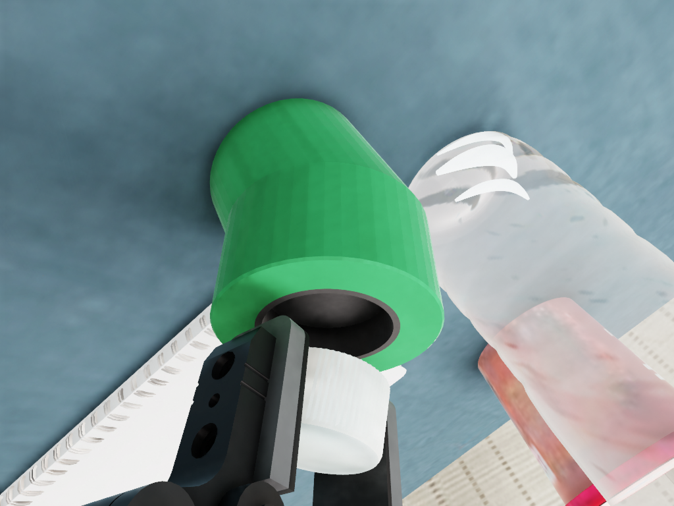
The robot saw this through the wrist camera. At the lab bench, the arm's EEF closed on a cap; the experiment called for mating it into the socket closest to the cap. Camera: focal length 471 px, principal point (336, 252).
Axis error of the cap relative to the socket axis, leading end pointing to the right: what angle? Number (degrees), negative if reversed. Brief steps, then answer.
Leading end at (325, 380)
10 mm back along its center line: (317, 418)
If it were straight, that would be at (325, 419)
The difference has a component of 7.3 px to the left
At about 4.17 px/mm, that's 7.3 / 4.17 = 1.8 mm
Its back end leans asin(1.8 / 10) = 10° that way, so its leading end points to the right
So: +10
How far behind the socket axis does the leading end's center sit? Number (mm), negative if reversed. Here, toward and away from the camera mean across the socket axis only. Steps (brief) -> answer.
Leading end at (325, 380), socket at (327, 330)
Gap along the axis ≈ 12.5 mm
Pushed straight in, it lands at (325, 336)
Its miss has a component of 6.4 px away from the viewer
Scale that way ≈ 1.87 px/mm
Offset = 6.4 / 1.87 = 3.4 mm
So: +3.4
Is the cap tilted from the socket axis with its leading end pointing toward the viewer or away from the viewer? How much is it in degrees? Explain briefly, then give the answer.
Leading end at (325, 380)
10 mm back along its center line: (317, 418)
If it were straight, that would be at (325, 419)
The difference has a component of 0.5 px toward the viewer
At about 1.49 px/mm, that's 0.5 / 1.49 = 0.3 mm
Its back end leans asin(0.3 / 10) = 2° that way, so its leading end points away from the viewer
So: 2 deg away
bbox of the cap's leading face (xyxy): [262, 346, 390, 408]
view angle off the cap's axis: 65 deg
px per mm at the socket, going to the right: 3.8
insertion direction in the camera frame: [-0.01, -0.78, 0.63]
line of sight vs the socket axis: 60 deg
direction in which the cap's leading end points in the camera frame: [0.17, -0.74, 0.65]
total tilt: 10 deg
